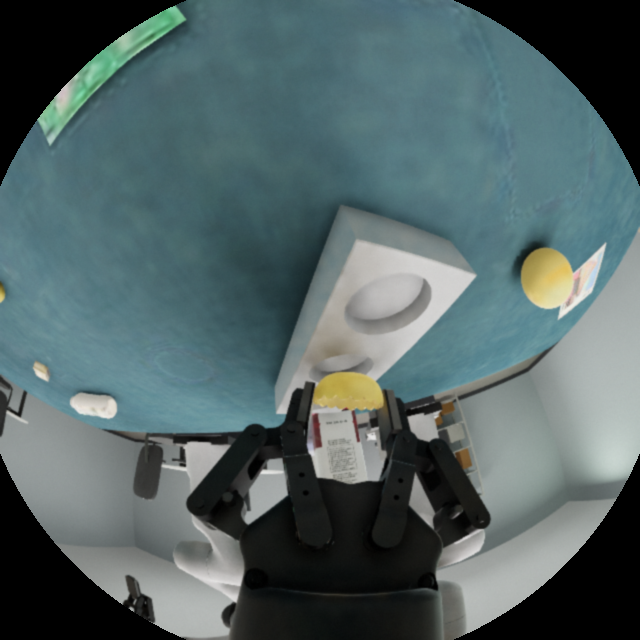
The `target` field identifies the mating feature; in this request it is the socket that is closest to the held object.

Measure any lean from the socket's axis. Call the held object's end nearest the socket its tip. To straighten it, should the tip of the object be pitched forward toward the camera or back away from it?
The tip should be pitched back away from the camera.
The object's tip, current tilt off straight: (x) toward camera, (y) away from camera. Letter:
x
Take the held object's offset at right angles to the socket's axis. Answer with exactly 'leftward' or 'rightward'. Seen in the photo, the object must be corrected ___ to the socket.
leftward
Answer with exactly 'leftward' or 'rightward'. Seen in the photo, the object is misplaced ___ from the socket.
rightward
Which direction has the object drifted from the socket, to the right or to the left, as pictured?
It has drifted to the right.
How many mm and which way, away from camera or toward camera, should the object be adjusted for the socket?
14.7 mm away from the camera.
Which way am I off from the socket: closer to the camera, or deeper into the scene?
Closer to the camera.
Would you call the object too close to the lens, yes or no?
Yes
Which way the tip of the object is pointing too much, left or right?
It points too much to the right.
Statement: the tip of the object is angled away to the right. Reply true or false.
true
